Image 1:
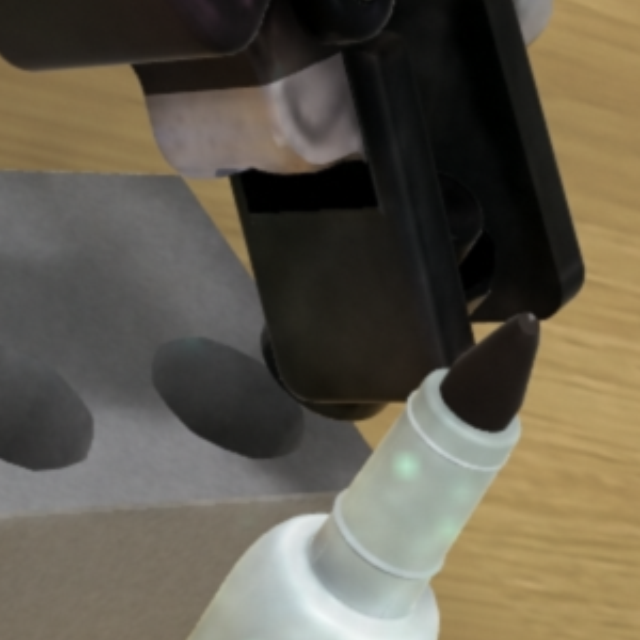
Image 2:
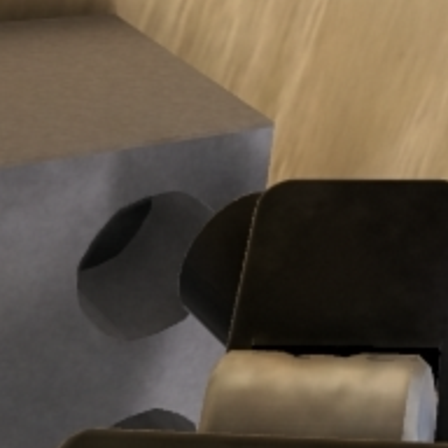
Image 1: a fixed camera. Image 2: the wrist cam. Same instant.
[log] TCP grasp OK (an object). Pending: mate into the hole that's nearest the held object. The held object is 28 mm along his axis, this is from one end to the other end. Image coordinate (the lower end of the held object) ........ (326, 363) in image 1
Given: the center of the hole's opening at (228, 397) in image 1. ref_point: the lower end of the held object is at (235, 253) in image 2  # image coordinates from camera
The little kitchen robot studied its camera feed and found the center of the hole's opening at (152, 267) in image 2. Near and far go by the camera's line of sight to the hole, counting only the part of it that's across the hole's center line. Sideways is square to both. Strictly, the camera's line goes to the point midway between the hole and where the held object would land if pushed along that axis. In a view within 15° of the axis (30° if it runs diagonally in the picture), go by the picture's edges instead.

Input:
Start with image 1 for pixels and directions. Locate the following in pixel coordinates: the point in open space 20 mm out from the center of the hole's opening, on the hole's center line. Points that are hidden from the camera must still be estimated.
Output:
(311, 264)

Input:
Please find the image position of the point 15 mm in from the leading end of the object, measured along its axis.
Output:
(388, 278)

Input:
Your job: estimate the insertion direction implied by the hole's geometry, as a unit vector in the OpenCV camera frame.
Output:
[-0.44, 0.73, 0.51]

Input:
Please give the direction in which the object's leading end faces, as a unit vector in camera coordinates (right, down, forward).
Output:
[-0.42, 0.62, 0.66]

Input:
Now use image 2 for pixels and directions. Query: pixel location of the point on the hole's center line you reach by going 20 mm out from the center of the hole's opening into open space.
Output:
(248, 355)

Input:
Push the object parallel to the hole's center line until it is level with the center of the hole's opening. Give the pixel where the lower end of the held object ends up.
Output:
(190, 216)

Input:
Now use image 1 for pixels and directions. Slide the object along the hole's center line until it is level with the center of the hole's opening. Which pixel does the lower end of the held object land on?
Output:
(286, 424)

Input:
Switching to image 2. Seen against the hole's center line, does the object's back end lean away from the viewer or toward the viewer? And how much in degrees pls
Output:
11 degrees away

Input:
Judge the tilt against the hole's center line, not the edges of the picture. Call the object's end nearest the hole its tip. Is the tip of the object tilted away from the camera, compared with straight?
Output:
No
